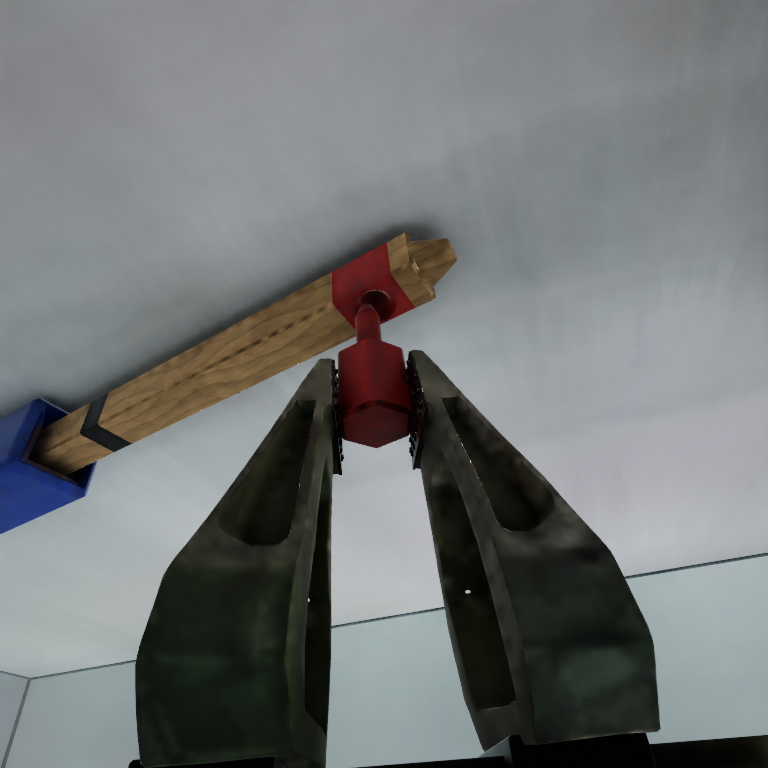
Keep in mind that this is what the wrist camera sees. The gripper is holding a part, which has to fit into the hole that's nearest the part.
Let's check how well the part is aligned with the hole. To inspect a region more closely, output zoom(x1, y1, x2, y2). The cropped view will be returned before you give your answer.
zoom(300, 250, 460, 410)
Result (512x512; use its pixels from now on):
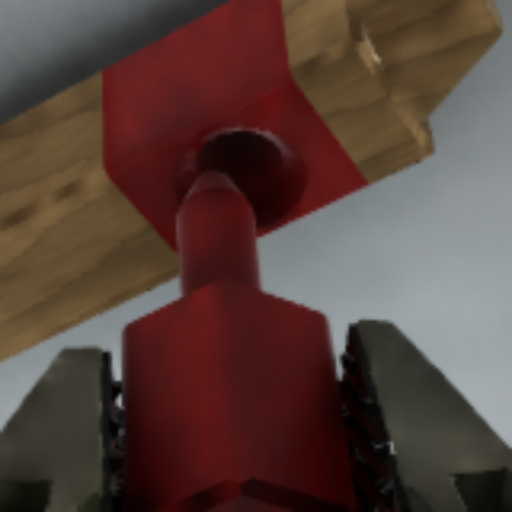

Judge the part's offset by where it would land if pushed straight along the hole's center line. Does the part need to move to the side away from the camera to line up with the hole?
Yes

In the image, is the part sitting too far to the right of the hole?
No

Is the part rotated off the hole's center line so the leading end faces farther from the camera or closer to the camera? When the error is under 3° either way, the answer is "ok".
ok
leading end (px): (212, 182)
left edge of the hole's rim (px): (178, 185)
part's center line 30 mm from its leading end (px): (232, 427)
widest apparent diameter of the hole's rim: 122 px
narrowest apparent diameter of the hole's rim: 93 px
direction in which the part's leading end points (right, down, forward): [-0.07, -0.75, 0.66]
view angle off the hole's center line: 41°
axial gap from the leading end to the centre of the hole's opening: 3 mm
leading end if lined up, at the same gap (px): (241, 199)
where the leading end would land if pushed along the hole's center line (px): (211, 164)
